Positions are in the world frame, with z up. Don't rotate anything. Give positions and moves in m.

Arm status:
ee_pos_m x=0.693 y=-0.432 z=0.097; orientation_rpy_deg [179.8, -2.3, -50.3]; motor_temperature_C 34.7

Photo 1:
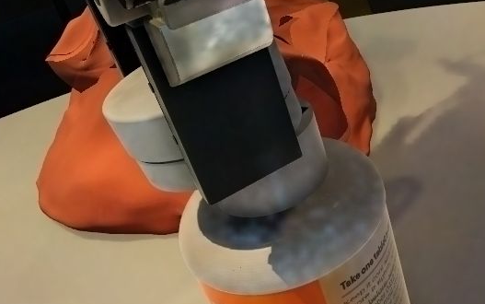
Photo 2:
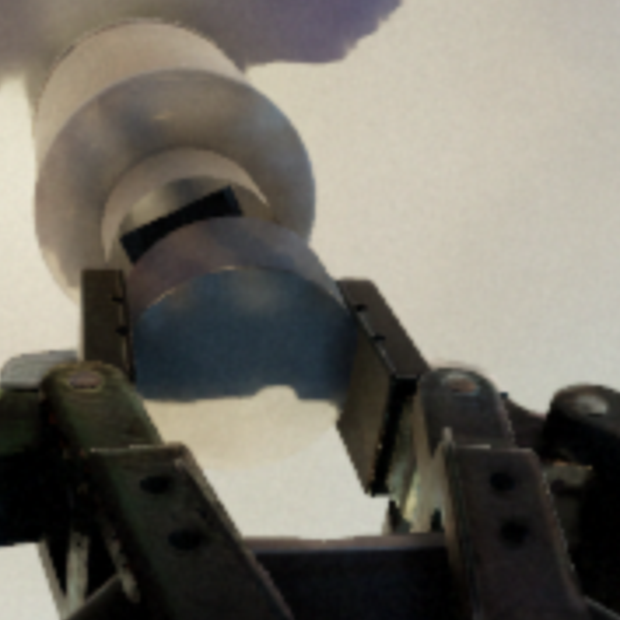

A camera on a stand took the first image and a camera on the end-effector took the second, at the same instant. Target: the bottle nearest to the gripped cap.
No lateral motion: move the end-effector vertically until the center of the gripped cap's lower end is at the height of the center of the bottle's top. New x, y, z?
x=0.693 y=-0.432 z=0.094
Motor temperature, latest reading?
34.7 C
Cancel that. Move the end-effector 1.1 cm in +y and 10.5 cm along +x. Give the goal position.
x=0.798 y=-0.421 z=0.097
